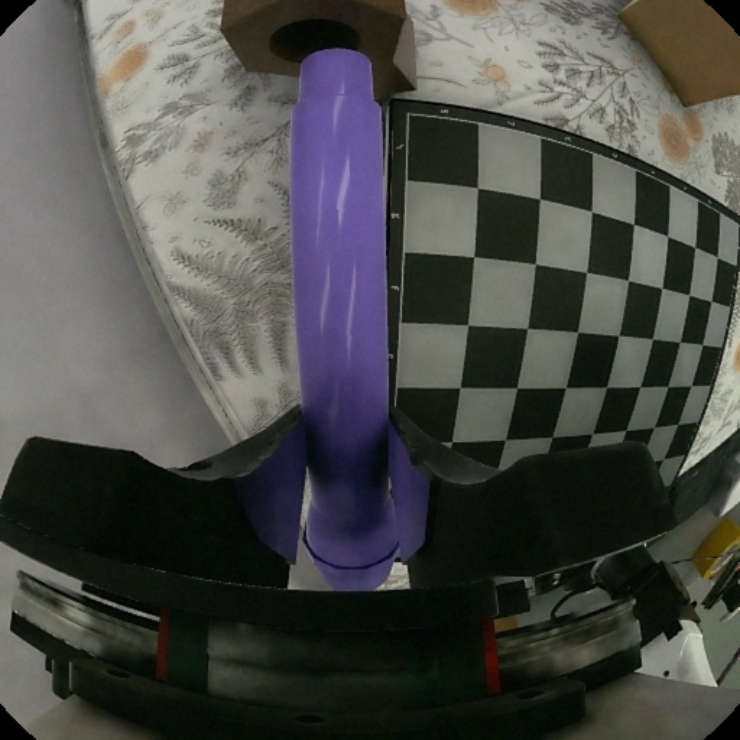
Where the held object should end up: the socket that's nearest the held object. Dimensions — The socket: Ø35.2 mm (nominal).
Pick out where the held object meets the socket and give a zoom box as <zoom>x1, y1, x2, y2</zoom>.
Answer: <zoom>100, 0, 520, 420</zoom>
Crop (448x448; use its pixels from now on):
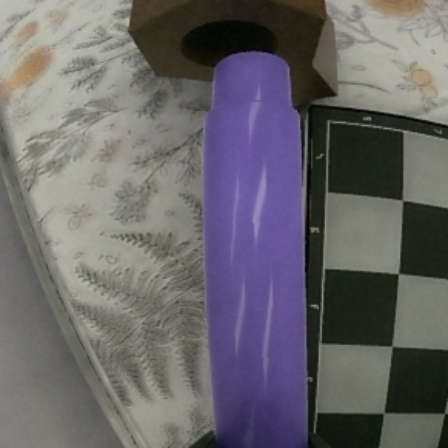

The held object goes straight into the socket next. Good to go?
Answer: Not yet. Shift the held object 8 mm left and 7 mm away from the camera. Then slide it straight in.

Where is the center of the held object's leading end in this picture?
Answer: (251, 68)

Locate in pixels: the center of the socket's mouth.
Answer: (229, 46)

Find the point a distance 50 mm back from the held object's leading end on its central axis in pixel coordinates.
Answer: (252, 201)

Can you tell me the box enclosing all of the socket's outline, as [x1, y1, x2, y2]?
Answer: [179, 20, 278, 67]

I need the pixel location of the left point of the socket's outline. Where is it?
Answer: (180, 49)

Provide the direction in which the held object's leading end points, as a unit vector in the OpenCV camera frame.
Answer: [-0.02, -0.94, -0.35]

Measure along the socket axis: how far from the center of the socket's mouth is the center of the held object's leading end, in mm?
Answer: 15 mm

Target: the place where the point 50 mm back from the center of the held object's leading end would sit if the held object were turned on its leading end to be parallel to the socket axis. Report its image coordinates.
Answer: (252, 201)

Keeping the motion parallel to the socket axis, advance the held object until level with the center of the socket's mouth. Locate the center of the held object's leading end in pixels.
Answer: (251, 36)
